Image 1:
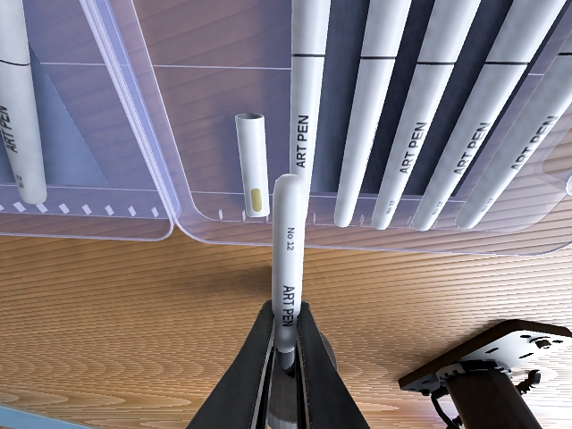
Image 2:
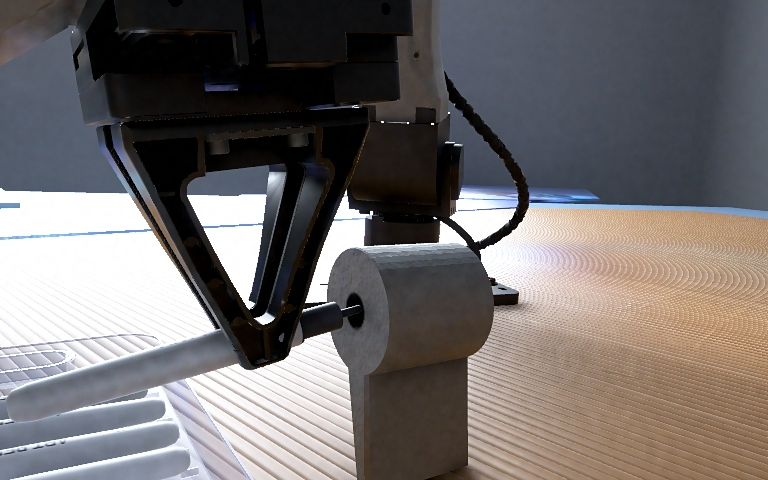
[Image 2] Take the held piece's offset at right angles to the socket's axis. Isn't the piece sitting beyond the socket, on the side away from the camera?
No
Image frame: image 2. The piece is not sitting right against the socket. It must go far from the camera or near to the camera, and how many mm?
Far from the camera, by 5.7 mm.
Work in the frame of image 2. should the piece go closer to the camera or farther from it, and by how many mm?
farther from the camera, 5.7 mm
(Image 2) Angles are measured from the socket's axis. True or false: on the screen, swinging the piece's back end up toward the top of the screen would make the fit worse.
False
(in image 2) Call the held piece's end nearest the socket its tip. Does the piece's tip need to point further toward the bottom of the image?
Yes
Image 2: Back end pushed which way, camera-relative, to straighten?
Toward the camera.
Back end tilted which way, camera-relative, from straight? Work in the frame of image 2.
Away from the camera.
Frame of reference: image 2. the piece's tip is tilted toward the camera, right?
yes
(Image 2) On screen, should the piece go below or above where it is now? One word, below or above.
below
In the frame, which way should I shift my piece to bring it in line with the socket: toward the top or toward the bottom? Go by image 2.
bottom
